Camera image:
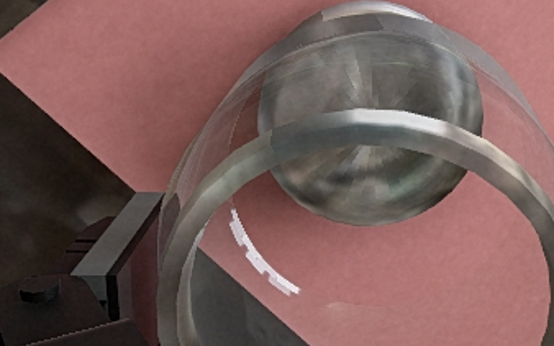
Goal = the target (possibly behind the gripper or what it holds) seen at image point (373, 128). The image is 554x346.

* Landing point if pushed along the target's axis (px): x=359, y=105
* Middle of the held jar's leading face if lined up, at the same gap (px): x=394, y=204
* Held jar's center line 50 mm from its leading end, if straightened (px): x=403, y=284
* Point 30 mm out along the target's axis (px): x=382, y=163
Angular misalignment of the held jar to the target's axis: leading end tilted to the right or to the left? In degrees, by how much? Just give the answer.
Right, 6°
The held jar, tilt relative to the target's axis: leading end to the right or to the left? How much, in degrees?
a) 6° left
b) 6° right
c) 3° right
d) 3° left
b
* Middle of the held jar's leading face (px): x=377, y=175
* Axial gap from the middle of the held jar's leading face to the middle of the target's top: 57.5 mm
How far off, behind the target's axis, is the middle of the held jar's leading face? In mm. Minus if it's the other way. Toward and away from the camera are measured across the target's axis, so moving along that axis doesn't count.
-8.1
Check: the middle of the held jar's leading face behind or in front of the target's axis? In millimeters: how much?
In front, 8.1 mm
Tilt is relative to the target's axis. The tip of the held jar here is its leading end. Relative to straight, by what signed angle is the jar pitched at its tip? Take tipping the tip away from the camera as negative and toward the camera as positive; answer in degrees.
-2°
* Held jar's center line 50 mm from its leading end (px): x=371, y=284
